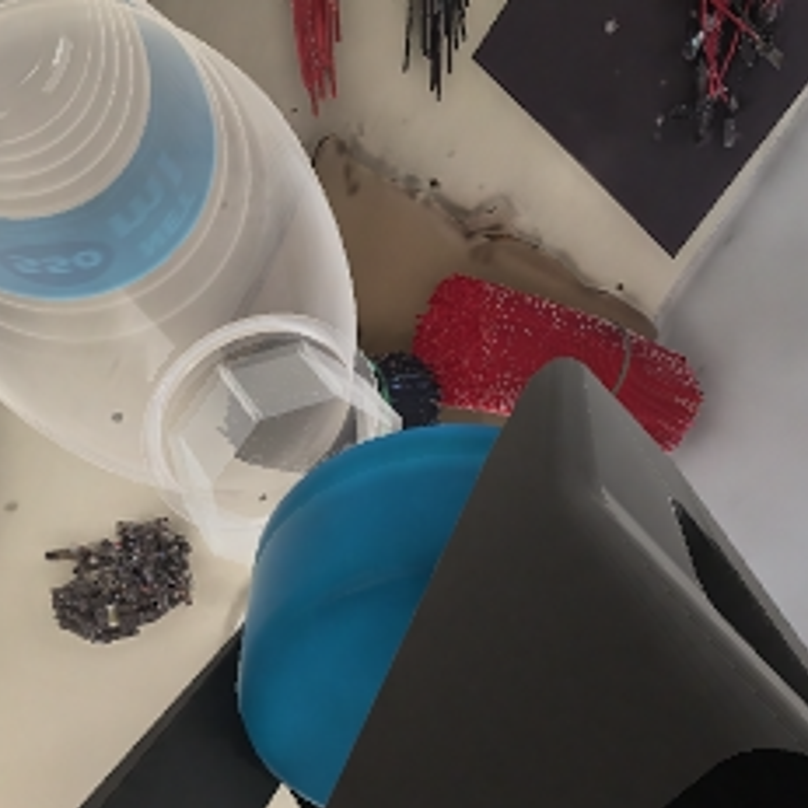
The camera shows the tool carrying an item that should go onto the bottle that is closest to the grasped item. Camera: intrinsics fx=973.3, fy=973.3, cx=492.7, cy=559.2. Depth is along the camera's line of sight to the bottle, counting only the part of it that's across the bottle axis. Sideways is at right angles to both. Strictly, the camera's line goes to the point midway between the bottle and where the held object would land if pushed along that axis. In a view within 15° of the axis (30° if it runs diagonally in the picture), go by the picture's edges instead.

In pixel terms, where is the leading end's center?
[456, 583]

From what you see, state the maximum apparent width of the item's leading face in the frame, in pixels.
399 px

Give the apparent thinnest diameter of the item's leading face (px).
287 px

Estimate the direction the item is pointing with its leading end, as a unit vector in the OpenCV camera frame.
[-0.06, -0.68, 0.73]

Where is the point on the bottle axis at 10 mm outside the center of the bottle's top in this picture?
[346, 536]

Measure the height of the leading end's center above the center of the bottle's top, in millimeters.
37.5 mm

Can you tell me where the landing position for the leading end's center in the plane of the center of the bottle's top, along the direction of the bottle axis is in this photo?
[277, 365]

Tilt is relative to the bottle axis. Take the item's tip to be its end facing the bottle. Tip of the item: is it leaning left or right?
Right.

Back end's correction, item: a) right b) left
a

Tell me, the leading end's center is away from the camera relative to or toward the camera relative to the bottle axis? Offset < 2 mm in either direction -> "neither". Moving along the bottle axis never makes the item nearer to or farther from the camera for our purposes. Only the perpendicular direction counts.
Toward

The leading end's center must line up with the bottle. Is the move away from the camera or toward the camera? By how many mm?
Away, 16.6 mm

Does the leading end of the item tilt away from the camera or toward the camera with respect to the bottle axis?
Away
